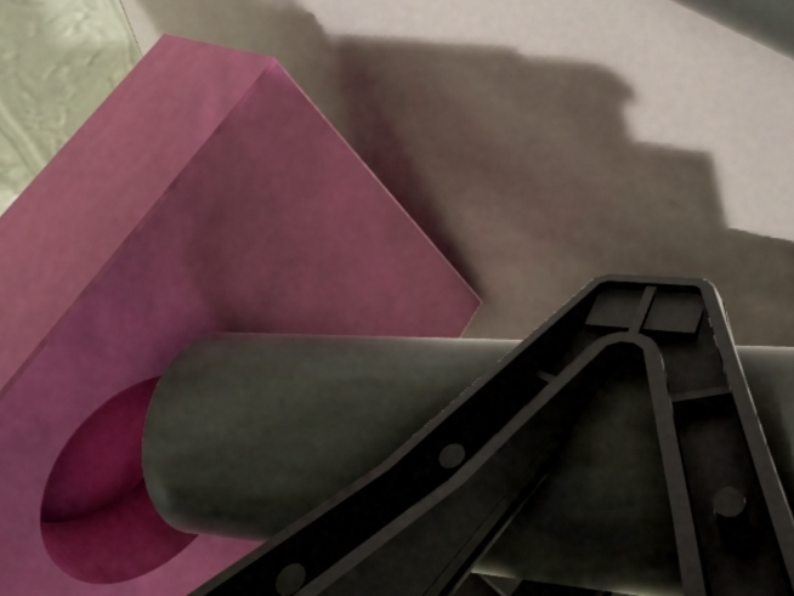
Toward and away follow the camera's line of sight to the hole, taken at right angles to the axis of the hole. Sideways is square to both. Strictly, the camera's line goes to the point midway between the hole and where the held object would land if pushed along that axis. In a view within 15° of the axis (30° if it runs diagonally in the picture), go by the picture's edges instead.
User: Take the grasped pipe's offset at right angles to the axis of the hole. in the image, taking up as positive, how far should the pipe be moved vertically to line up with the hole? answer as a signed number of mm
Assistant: -10 mm

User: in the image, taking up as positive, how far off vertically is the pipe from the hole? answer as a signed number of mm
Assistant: +10 mm

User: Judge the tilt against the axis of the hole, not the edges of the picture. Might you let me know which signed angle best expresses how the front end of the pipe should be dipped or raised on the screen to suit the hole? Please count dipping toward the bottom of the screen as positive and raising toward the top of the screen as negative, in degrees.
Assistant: -23°

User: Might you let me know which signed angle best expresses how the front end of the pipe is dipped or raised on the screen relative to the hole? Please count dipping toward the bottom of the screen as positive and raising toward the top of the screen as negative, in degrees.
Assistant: +23°

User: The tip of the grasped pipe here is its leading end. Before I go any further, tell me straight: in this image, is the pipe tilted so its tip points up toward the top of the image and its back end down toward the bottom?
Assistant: No

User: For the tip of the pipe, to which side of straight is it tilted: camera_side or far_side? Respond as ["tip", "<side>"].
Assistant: ["tip", "camera_side"]

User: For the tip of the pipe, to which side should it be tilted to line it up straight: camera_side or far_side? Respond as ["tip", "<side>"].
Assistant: ["tip", "far_side"]
